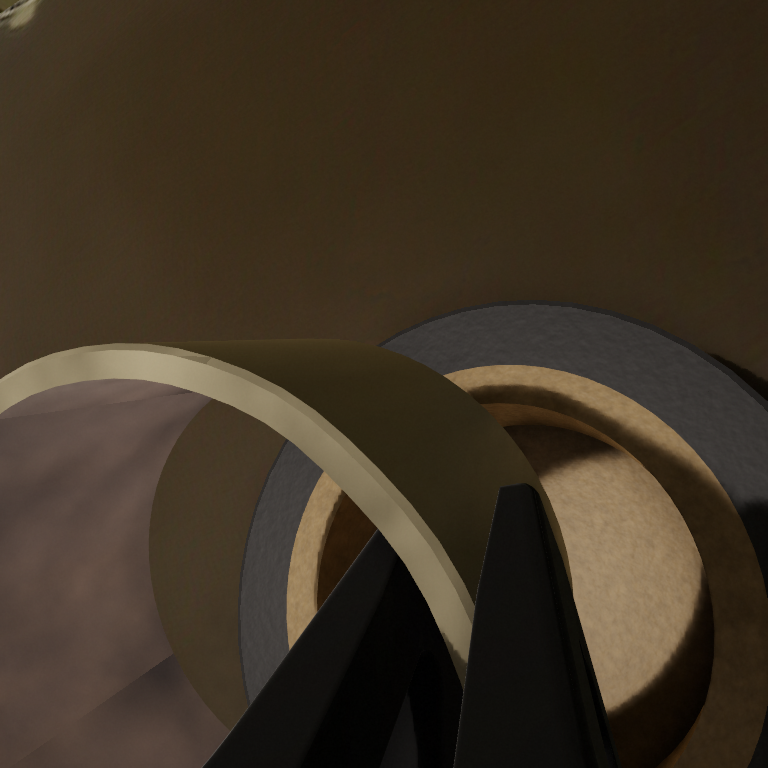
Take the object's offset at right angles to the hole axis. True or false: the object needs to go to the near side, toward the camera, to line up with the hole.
True
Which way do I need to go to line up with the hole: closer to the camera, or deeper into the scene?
Closer to the camera.
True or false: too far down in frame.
False
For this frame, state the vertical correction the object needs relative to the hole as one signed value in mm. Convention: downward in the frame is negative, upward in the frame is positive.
-6 mm
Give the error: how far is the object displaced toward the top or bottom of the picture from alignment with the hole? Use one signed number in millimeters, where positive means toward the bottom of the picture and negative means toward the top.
-6 mm
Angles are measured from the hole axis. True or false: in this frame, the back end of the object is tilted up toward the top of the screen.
False
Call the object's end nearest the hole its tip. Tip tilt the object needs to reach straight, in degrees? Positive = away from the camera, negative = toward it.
-4.6°
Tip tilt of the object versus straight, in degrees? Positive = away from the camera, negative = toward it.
+4.6°
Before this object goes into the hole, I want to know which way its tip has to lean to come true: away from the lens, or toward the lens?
Toward the lens
